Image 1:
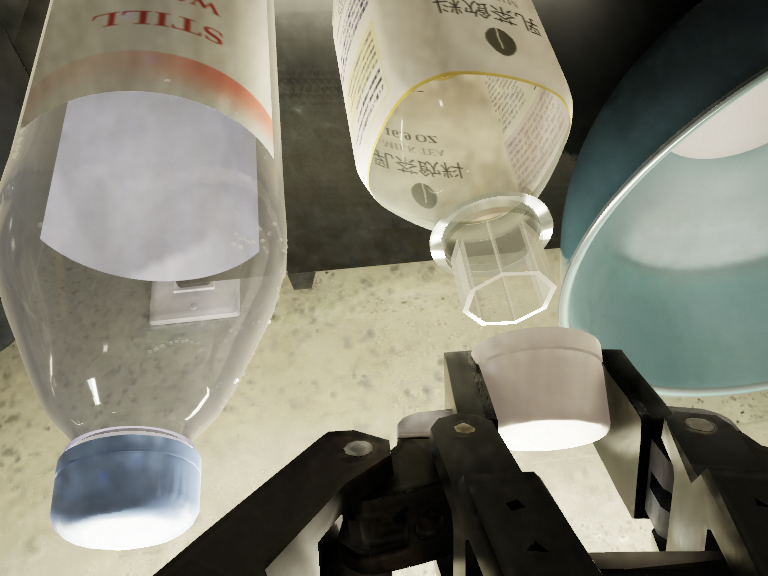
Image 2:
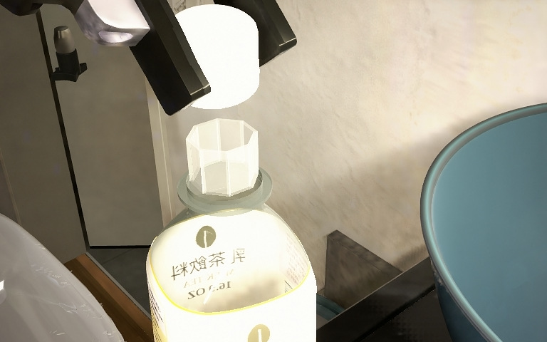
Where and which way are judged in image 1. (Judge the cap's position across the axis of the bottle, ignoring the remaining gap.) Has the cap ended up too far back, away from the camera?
No
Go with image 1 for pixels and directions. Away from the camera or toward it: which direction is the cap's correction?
Away from the camera.
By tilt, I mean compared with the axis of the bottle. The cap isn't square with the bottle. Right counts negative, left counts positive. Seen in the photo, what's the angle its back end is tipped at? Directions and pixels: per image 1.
9°
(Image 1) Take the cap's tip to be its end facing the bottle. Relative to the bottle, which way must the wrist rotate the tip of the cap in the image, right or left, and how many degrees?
Left, 9 degrees
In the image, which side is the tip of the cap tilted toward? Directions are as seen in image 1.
Right
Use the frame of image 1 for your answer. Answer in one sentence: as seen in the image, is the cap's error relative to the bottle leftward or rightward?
Its error is rightward.
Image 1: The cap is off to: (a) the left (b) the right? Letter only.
b
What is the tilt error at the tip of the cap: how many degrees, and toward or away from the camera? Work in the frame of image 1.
7° toward the camera
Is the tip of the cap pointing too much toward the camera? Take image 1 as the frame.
Yes
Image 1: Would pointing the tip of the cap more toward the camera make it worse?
Yes
